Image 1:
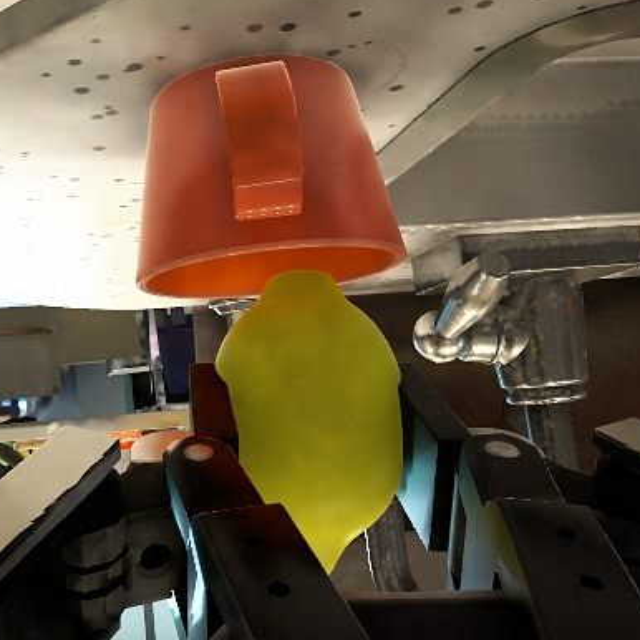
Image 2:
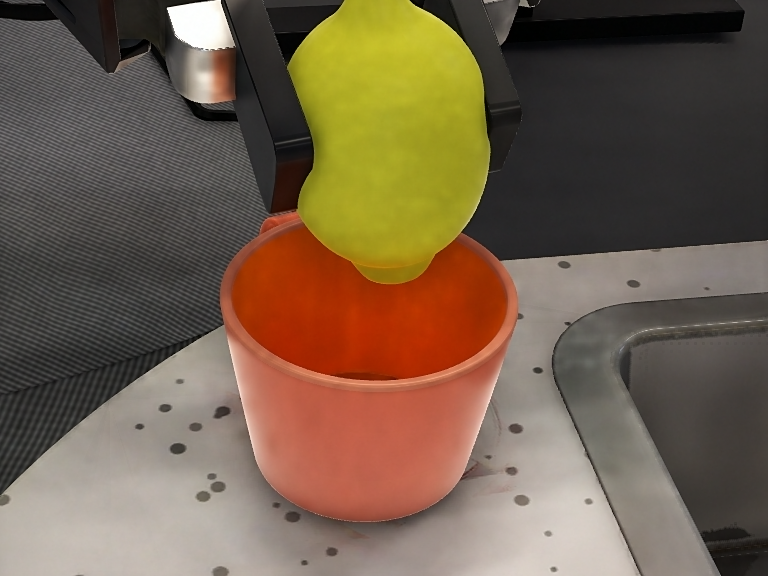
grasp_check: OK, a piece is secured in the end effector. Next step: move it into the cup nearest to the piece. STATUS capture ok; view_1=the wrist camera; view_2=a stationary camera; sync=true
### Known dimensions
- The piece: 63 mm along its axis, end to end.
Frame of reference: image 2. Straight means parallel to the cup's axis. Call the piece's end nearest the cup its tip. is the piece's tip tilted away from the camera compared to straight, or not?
no
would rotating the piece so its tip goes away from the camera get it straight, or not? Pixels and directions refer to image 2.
yes
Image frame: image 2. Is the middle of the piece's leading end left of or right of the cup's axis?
Right
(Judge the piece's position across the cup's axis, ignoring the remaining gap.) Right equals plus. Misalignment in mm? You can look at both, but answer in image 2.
4.5 mm
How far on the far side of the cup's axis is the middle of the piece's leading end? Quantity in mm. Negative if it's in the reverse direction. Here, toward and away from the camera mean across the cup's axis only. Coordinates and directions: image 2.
5.7
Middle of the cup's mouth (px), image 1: [268, 276]
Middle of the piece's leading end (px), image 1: [300, 272]
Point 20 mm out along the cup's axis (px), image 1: [279, 367]
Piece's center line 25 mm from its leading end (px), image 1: [305, 389]
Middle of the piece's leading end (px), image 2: [394, 273]
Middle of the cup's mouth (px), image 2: [369, 290]
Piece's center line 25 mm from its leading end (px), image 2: [386, 161]
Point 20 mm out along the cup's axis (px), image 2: [374, 204]
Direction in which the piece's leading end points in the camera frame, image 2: [0.06, 0.83, 0.55]
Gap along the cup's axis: 0.4 mm
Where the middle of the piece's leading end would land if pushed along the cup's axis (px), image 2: [394, 274]
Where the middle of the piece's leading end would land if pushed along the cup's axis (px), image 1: [300, 270]
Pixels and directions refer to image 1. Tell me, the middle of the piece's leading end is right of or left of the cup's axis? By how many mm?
6.8 mm right
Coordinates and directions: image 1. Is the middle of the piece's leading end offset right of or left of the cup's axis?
Right
